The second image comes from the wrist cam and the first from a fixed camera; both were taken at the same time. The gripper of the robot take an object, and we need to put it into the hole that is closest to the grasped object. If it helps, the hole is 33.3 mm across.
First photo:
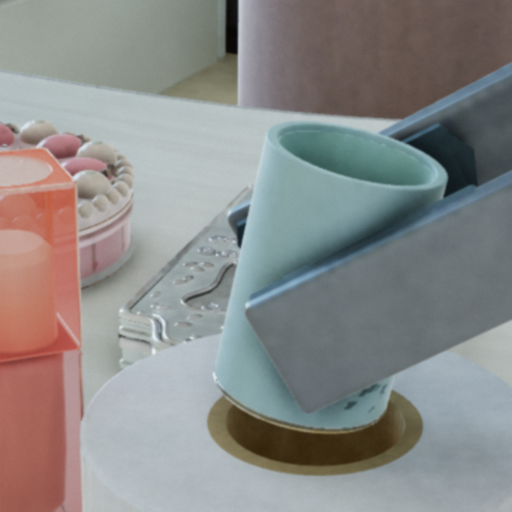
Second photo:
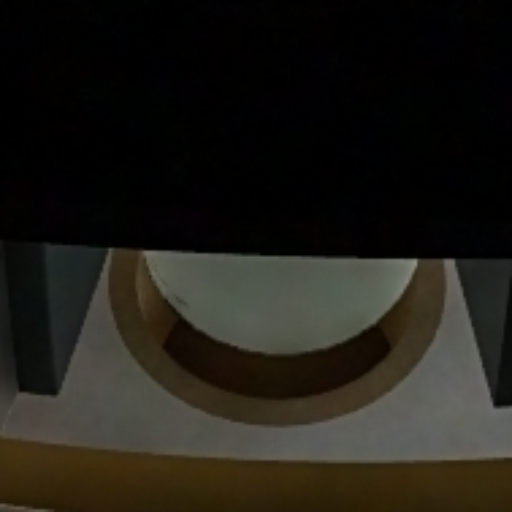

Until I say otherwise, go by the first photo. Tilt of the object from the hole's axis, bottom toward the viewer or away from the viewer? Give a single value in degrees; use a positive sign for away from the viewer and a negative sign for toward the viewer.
-2
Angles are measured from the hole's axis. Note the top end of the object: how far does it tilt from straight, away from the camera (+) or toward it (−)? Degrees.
2°
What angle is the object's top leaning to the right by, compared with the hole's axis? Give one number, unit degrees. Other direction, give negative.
+11
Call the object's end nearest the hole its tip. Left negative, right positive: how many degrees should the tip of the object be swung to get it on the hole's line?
11°
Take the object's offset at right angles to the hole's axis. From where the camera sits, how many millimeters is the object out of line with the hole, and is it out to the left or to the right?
3.2 mm, to the left
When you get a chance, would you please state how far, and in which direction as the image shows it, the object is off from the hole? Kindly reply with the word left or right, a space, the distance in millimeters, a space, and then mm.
left 3.2 mm
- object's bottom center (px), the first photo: (299, 393)
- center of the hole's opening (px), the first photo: (316, 421)
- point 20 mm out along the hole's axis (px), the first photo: (319, 324)
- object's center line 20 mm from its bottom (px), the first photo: (323, 296)
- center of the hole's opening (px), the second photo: (277, 274)
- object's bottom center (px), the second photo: (281, 226)
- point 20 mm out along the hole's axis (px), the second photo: (277, 177)
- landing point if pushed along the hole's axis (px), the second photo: (281, 252)
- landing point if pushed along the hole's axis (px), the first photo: (298, 420)
